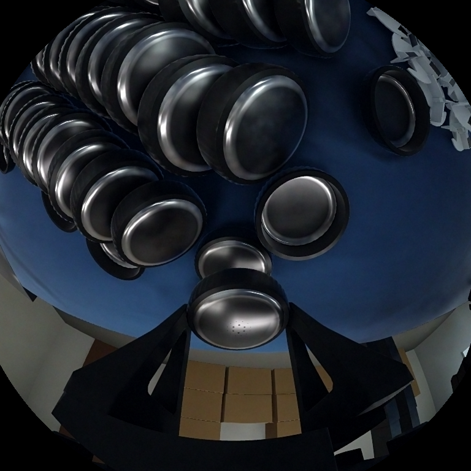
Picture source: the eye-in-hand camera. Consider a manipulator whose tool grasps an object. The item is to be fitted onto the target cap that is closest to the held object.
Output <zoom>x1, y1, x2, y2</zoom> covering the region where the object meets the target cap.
<zoom>160, 220, 310, 370</zoom>
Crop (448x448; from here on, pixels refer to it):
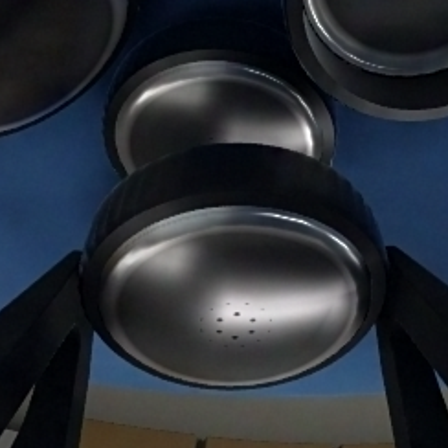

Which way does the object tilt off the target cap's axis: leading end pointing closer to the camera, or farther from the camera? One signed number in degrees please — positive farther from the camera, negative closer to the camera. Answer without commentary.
10

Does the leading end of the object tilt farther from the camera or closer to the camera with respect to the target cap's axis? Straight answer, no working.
farther

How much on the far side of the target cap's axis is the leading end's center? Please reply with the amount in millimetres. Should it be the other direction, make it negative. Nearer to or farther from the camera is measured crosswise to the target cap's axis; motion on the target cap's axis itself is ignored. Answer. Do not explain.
2

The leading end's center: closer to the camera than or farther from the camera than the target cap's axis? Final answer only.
farther

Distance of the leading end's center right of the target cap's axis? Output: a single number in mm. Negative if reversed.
5

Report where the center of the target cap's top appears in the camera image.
[217, 158]

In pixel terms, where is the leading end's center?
[233, 262]

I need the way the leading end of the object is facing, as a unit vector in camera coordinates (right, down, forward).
[-0.02, -0.37, 0.93]

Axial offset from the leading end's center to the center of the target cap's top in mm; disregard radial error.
28 mm

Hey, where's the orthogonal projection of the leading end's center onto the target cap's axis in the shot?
[209, 254]

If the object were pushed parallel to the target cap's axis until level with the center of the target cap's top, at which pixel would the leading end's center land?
[237, 166]
